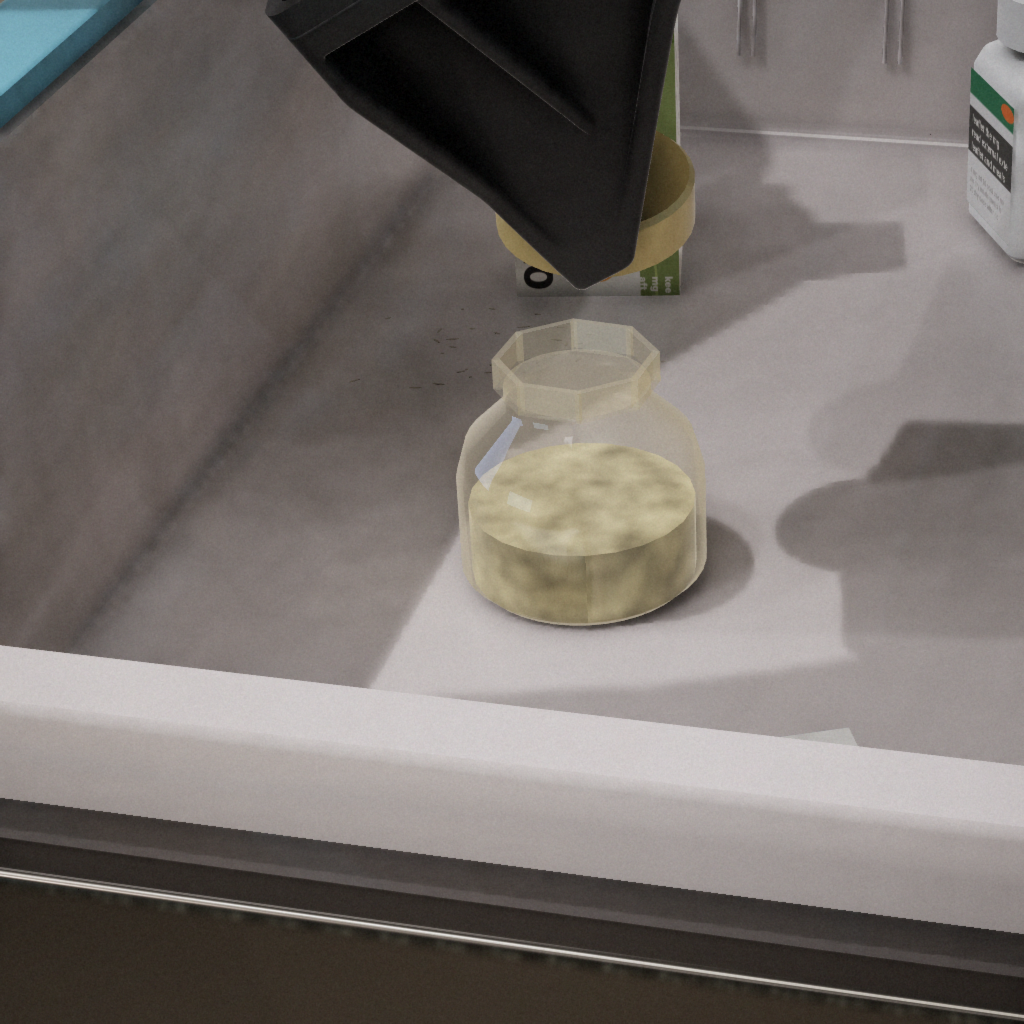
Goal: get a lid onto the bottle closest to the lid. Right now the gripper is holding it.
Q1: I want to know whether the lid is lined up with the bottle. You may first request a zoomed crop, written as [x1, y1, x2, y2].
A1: [400, 60, 750, 410]
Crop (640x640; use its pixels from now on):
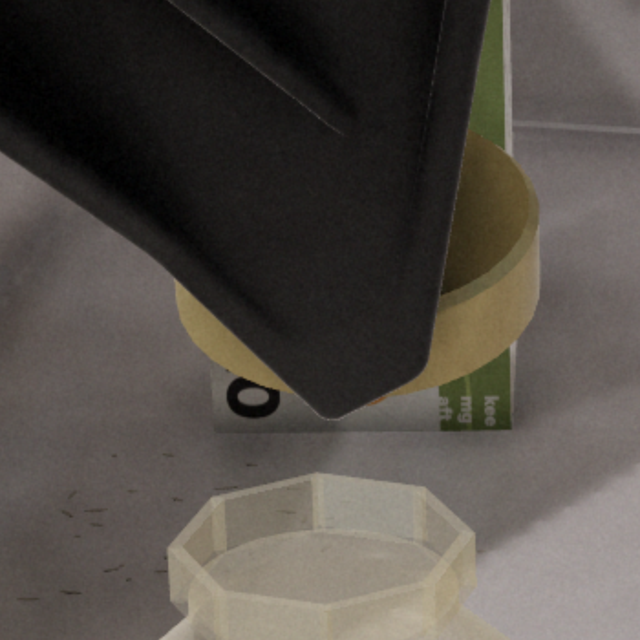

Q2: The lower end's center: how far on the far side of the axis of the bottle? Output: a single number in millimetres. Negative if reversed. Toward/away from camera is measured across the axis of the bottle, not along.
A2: 7

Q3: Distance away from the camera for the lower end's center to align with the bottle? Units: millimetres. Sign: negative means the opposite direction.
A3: -7

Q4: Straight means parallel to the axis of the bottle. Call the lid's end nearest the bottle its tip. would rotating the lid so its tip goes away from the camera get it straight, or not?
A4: no

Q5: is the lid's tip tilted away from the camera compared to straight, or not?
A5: yes

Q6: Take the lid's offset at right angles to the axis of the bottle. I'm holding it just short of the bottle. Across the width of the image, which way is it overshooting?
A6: To the right.

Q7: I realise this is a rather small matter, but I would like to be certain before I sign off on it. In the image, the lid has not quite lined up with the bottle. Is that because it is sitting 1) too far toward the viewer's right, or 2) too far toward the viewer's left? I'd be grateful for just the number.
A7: 1
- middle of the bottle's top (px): (321, 540)
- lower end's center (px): (357, 287)
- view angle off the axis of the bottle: 63°
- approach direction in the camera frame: [0.05, 0.86, 0.50]
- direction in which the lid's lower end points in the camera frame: [0.05, 0.74, 0.67]
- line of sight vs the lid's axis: 54°
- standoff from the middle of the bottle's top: 25 mm
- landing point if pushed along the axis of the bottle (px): (366, 507)
